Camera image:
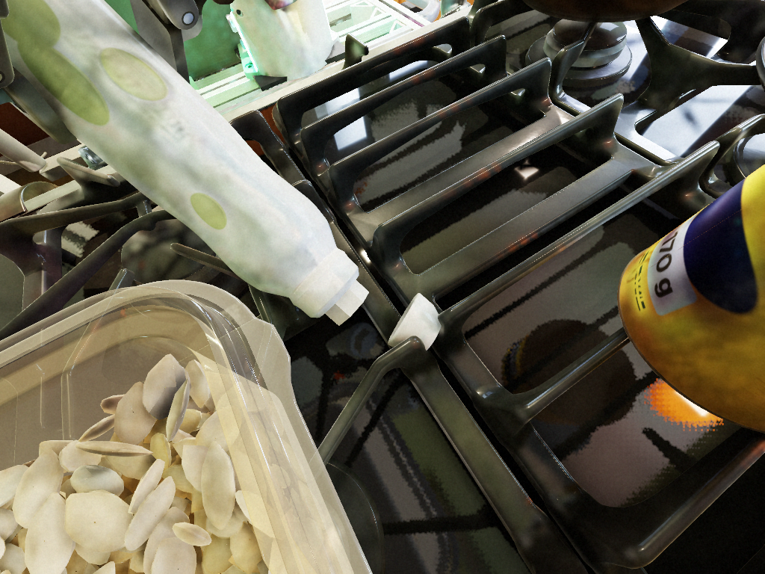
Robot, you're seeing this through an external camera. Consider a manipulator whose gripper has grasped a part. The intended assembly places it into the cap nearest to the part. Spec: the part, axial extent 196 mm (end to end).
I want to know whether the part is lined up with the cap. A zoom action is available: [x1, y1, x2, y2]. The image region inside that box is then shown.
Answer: [240, 150, 510, 420]
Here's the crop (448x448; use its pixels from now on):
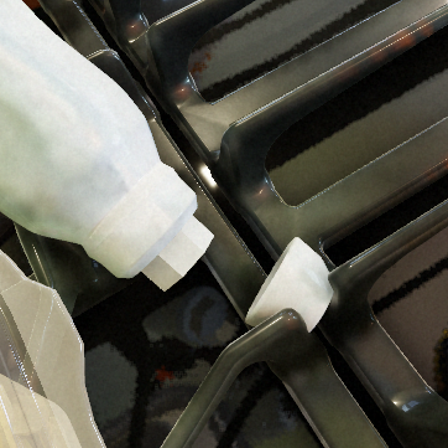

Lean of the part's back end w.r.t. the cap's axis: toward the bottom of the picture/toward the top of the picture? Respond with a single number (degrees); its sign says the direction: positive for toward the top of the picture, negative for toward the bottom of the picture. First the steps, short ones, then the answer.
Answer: Leading end at (187, 262)
50 mm back along its center line: (72, 157)
If it were straight, that would be at (64, 186)
The difference has a component of 28.4 px toward the top of the picture
At about 3.04 px/mm, that's 28.4 / 3.04 = 9.3 mm
Its back end leans asin(9.3 / 50) = 11° that way, so its leading end points toward the bottom of the picture
=> 11

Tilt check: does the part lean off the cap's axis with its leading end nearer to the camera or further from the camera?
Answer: Further

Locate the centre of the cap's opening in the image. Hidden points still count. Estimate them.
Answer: (269, 278)

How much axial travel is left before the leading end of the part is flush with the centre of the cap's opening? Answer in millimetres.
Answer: 26.2 mm

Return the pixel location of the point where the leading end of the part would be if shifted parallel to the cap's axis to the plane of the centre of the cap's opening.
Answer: (253, 303)

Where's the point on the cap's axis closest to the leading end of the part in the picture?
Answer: (200, 236)
